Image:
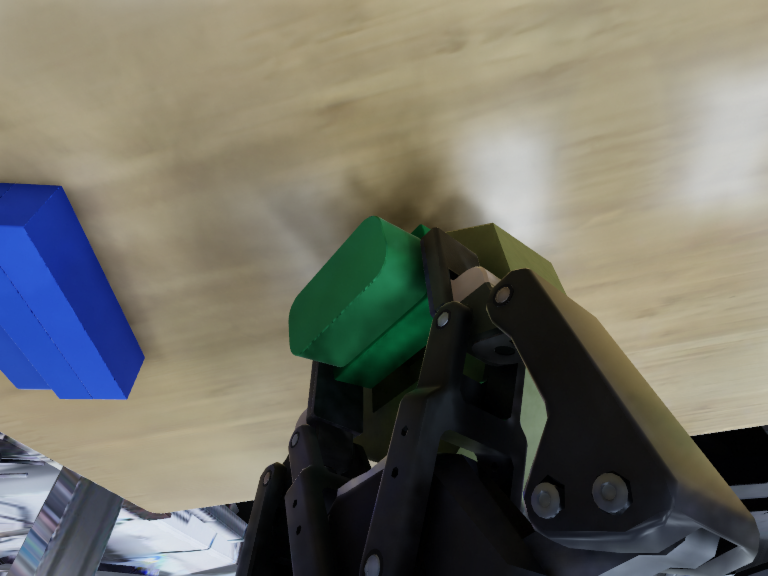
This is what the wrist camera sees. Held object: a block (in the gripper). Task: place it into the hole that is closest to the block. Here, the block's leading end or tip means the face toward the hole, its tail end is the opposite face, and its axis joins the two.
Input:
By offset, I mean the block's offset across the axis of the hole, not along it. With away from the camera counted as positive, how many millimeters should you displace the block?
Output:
-4 mm
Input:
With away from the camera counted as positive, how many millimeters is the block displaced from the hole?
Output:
4 mm
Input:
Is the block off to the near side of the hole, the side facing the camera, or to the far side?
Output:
far
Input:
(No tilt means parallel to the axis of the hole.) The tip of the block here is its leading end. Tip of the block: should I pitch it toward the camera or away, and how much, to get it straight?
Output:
Toward, 8°
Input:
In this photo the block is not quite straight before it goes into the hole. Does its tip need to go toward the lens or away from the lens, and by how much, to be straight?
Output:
Toward the lens, 8°
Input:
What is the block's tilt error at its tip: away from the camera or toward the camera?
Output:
The tip is off by 8° away from the camera.
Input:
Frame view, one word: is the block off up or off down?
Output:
up
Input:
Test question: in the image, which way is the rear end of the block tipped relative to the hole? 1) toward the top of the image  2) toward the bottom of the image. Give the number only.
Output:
2
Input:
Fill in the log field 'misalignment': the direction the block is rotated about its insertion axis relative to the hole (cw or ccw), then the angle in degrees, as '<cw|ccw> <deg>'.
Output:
ccw 2
